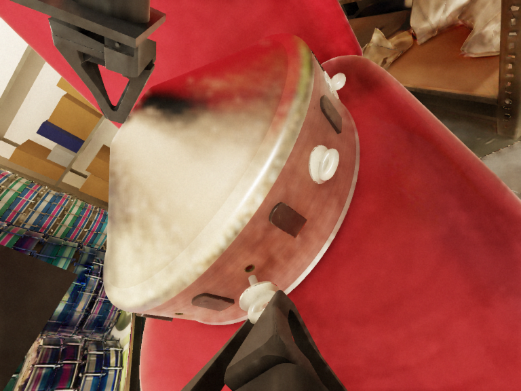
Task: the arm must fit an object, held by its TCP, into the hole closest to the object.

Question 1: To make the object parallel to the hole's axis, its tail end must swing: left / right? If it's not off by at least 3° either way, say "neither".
neither
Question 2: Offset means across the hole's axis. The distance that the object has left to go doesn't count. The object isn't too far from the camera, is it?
Yes, it is.
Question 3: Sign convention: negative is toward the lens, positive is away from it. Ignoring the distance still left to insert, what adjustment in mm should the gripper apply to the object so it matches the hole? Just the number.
-6.7
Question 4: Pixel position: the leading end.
(252, 277)
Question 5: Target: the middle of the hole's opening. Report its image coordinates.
(249, 268)
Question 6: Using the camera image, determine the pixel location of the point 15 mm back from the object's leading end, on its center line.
(259, 295)
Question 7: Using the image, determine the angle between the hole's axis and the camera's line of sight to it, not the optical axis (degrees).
54
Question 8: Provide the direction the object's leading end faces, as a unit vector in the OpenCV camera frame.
[-0.33, -0.47, 0.82]
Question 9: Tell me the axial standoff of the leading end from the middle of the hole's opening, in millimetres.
2.8
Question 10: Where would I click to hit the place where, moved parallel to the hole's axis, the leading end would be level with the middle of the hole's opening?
(250, 274)
